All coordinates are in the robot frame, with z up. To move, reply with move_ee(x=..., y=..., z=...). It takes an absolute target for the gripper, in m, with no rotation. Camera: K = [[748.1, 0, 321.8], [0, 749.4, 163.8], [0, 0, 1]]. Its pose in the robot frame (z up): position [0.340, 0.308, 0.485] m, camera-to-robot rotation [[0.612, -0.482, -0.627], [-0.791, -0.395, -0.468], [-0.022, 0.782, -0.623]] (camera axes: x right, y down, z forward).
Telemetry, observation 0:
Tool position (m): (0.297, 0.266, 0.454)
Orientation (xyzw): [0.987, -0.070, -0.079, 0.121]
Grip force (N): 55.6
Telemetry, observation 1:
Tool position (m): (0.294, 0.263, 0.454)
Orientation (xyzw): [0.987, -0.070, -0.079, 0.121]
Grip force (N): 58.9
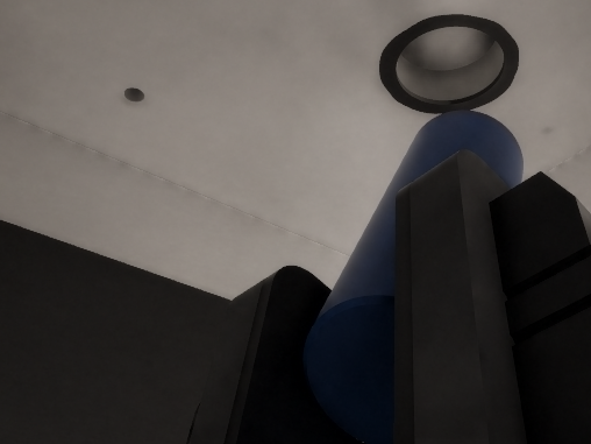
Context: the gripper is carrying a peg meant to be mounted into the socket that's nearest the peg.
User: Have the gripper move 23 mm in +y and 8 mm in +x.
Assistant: move_ee(x=0.302, y=0.286, z=0.454)
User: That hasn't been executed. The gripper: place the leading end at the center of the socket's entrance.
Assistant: move_ee(x=0.294, y=0.263, z=0.434)
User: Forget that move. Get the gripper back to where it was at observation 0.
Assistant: move_ee(x=0.297, y=0.266, z=0.454)
